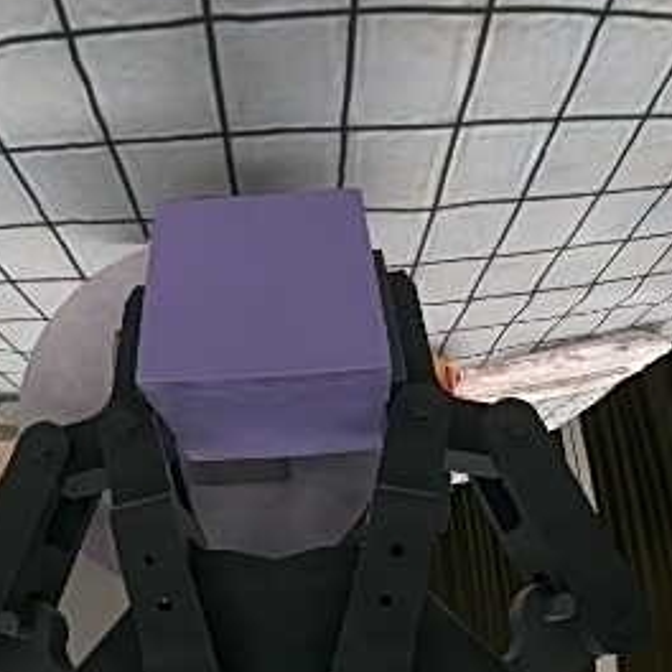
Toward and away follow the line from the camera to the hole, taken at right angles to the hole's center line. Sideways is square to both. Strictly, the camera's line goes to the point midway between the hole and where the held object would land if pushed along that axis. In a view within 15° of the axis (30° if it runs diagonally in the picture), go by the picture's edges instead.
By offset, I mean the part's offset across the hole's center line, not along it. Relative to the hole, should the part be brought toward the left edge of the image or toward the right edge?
It should be brought toward the left edge.
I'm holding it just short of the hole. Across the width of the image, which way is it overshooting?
To the right.
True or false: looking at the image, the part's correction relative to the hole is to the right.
False
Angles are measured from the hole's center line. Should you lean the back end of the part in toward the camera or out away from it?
toward
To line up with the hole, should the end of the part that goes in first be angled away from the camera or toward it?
away
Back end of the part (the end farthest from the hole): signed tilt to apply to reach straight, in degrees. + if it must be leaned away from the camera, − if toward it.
-8.8°
